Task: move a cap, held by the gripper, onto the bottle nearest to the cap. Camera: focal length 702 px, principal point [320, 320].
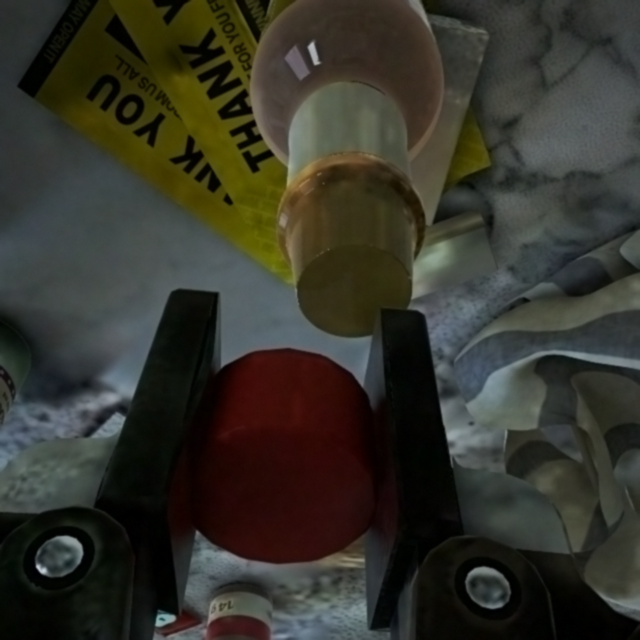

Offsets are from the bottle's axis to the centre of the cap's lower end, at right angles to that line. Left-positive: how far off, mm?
10 mm
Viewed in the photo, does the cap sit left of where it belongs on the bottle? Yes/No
Yes
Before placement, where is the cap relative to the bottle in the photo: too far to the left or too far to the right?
It's too far to the left.
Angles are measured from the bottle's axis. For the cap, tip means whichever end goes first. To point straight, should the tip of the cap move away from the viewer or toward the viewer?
toward
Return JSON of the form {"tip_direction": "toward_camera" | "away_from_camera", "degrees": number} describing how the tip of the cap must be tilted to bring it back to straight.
{"tip_direction": "toward_camera", "degrees": 5}
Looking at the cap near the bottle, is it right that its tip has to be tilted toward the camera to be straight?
Yes
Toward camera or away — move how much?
5 mm toward the camera.
